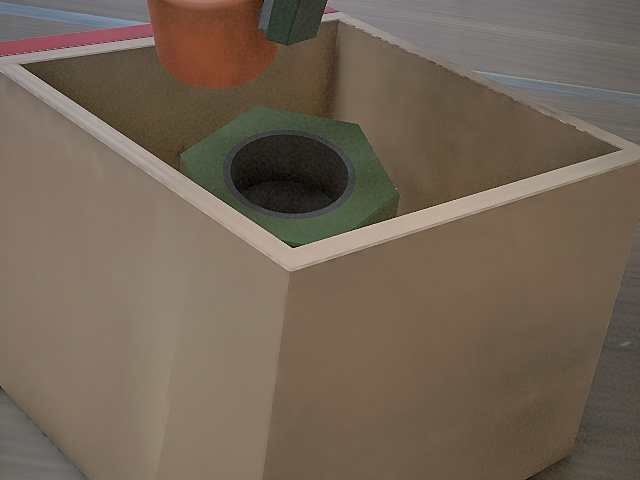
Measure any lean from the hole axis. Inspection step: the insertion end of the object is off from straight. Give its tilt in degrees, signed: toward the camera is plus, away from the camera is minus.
-14.9°
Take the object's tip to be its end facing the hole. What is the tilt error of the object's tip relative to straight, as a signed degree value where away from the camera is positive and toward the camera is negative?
+14.9°
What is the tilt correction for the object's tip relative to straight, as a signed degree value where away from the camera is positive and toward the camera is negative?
-14.9°
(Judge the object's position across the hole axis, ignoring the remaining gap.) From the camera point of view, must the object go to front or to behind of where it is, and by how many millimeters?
To front, 6 mm
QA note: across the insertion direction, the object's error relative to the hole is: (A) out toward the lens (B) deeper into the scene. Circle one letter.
B
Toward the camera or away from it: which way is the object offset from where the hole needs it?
Away
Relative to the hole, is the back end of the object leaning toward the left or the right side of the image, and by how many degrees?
Toward the left side, 4.9 degrees
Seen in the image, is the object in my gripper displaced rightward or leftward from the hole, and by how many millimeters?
Leftward, 18 mm
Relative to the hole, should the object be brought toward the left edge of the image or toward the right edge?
It should be brought toward the right edge.
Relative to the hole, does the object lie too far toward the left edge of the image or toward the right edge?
It lies too far toward the left edge.
